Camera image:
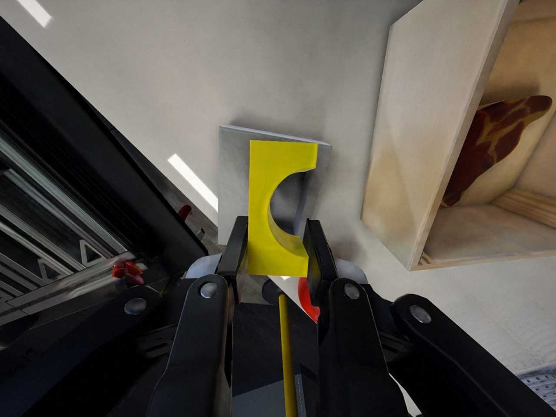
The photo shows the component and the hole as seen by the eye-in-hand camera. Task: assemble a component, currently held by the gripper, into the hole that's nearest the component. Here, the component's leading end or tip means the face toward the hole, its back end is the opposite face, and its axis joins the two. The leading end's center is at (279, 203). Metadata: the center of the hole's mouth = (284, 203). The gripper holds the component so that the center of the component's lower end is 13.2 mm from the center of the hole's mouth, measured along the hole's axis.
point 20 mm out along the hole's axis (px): (287, 217)

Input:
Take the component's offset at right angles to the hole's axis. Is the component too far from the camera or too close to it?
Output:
Too close to the camera, by 6.8 mm.

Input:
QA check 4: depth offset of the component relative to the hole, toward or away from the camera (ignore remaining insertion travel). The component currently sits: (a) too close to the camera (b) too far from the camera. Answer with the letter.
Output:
a
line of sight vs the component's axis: 7°
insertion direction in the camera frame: [-0.04, -0.46, 0.89]
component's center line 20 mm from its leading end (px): (279, 208)
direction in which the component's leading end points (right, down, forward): [-0.01, -0.16, 0.99]
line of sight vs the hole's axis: 26°
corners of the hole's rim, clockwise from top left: (270, 156), (315, 163), (295, 240), (259, 236)
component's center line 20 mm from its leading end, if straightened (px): (280, 220)

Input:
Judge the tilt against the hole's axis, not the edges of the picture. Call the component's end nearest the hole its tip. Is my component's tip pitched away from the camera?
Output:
Yes.

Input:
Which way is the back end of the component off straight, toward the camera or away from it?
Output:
Toward the camera, by 19°.
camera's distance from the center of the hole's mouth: 12.3 cm

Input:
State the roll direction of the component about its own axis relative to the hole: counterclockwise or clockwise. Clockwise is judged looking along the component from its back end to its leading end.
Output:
counterclockwise

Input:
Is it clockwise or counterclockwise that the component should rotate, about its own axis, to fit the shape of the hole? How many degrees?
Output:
6° clockwise
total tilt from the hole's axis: 19°
